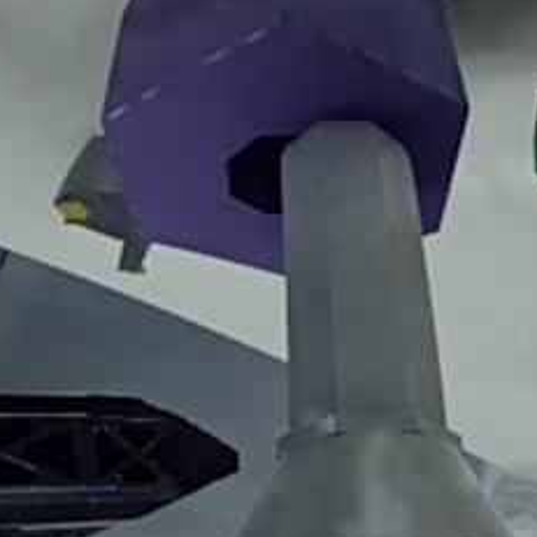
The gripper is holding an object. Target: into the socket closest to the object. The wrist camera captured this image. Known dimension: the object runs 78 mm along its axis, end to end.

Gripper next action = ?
Move the object 10 mm left and 5 mm to the far side. Then guide it straight in.
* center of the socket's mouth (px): (287, 176)
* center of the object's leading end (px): (343, 159)
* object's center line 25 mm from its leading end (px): (353, 265)
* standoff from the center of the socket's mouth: 1 mm
